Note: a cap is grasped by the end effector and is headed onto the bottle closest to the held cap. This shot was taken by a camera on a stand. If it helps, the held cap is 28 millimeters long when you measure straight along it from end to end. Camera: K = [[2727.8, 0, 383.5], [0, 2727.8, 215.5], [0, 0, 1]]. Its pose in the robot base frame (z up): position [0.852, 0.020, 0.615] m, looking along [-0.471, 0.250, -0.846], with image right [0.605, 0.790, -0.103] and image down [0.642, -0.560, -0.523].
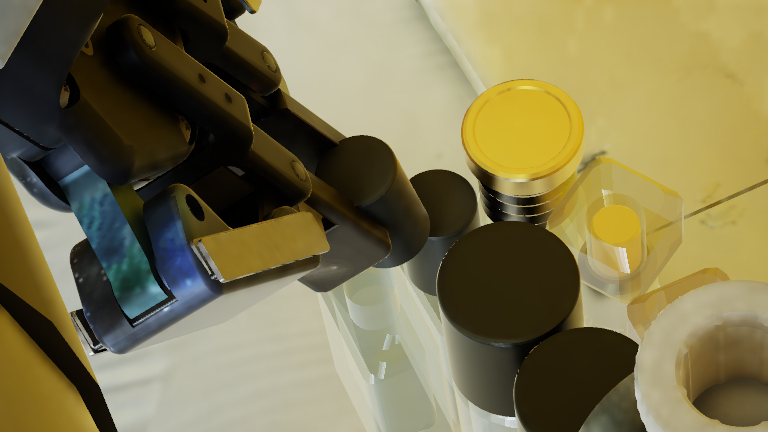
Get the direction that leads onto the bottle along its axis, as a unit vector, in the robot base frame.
[0.00, 0.00, -1.00]

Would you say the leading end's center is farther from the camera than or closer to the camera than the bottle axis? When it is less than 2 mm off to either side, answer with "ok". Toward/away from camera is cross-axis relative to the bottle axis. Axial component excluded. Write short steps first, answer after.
Leading end at [389, 231], bottle at [369, 283]
Gap along the axis ≈ 20.1 mm
Pushed straight on, it lands at [398, 276]
Its miss has a component of 1.4 px farther from the camera
Scale that way ≈ 3.64 px/mm
Offset = 1.4 / 3.64 = 0.4 mm
So: ok

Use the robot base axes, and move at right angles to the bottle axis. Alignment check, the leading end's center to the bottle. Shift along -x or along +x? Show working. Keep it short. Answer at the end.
Move right ≈ -7.1 mm, along [0.46, 0.89, 0.00]
Move farther from the camera ≈ -0.4 mm, along [-0.89, 0.46, 0.00]
x: -7.1 × 0.46 + -0.4 × -0.89 = -2.9 mm
So: -x

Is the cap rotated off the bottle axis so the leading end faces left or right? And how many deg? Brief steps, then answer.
Leading end at [389, 231]
20 mm back along its center line: [364, 187]
If it were straight, that would be at [380, 185]
The difference has a component of 16.7 px left
At about 4.47 px/mm, that's 16.7 / 4.47 = 3.7 mm
Its rear end leans asin(3.7 / 20) = 11° that way, so its leading end points right
So: 11° right

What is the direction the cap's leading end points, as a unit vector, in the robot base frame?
[0.11, 0.15, -0.98]

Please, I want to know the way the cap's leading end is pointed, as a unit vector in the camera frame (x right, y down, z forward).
[0.29, 0.50, 0.82]

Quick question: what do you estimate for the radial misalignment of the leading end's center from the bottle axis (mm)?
7.1
